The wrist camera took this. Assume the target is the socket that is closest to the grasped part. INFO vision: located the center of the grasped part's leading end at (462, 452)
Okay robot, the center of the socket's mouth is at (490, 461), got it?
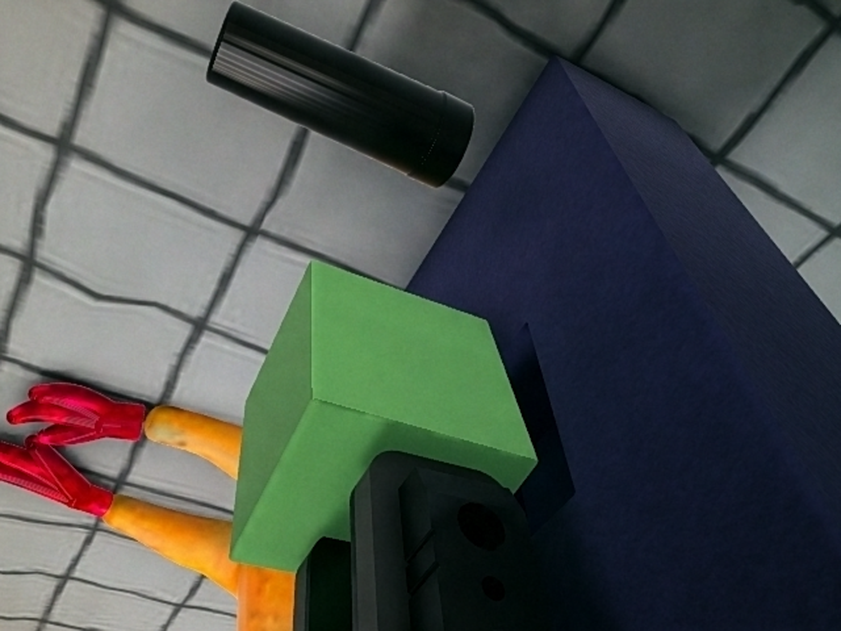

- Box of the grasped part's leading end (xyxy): [408, 319, 540, 600]
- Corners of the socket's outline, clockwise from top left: (527, 320), (576, 493), (451, 614), (433, 440)
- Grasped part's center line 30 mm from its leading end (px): (304, 409)
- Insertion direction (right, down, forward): [0.88, 0.32, 0.34]
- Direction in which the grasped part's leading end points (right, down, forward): [0.89, 0.30, 0.35]
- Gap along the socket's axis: 5.6 mm
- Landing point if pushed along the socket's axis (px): (489, 460)
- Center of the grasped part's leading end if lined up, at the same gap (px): (464, 453)

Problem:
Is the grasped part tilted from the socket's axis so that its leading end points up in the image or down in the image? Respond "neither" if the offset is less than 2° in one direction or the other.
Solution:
neither

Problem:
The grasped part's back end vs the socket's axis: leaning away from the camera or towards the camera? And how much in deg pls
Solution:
Towards, 0.2°

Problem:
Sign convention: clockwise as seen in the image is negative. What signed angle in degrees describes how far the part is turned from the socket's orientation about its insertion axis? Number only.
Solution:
6.1

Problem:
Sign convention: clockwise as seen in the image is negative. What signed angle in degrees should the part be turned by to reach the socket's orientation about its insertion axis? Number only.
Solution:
-6.1

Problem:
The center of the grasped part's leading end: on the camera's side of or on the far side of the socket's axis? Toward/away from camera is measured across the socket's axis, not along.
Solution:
Far side

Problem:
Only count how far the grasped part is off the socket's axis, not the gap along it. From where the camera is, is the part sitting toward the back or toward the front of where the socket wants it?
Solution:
back

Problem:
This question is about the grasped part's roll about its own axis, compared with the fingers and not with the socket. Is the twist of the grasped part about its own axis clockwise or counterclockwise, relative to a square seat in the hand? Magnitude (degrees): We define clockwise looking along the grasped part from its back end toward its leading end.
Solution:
Counterclockwise, 6.6°
